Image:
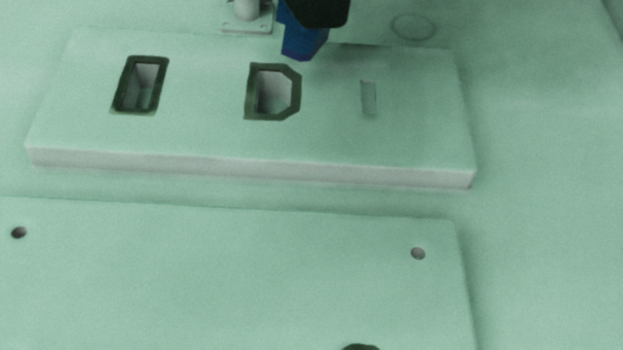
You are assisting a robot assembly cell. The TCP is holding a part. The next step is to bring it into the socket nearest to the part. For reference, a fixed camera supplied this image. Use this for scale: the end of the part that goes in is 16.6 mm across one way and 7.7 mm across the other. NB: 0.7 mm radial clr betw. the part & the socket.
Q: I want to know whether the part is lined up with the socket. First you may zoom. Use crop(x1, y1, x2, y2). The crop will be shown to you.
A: crop(220, 0, 380, 160)
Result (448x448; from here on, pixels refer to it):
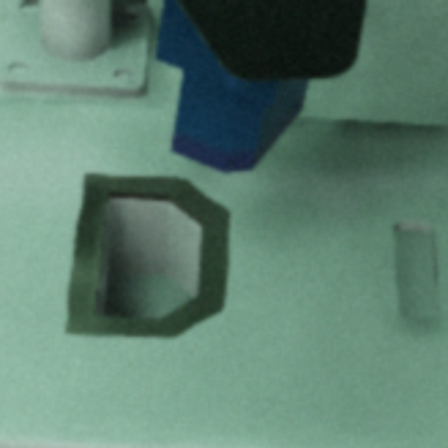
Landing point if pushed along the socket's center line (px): (235, 218)
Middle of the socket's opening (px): (150, 255)
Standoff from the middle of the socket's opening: 12.2 mm
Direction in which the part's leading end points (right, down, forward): [-0.17, 0.68, 0.72]
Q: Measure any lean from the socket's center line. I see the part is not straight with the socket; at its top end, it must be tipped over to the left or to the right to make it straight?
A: It must be tipped to the left.
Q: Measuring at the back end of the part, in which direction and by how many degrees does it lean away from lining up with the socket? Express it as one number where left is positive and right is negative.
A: -6°
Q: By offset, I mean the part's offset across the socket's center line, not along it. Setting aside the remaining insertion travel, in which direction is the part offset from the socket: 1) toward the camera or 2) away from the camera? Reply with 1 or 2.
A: 2
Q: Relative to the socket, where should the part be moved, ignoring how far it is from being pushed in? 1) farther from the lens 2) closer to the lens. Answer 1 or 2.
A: 2
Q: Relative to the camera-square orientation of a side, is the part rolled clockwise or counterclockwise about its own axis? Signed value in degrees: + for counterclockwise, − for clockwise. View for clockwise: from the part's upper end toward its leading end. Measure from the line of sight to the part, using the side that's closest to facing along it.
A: -18
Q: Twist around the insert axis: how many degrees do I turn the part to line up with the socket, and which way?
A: 21°, counterclockwise
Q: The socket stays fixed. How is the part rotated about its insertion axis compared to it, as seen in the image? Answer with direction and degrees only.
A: clockwise 21 degrees
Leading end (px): (242, 124)
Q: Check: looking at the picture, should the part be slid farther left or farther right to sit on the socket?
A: Farther left
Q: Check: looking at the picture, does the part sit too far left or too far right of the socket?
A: Too far right
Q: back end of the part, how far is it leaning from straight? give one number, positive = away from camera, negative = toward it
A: +4°
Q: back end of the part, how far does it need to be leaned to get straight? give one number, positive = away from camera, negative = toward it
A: -4°
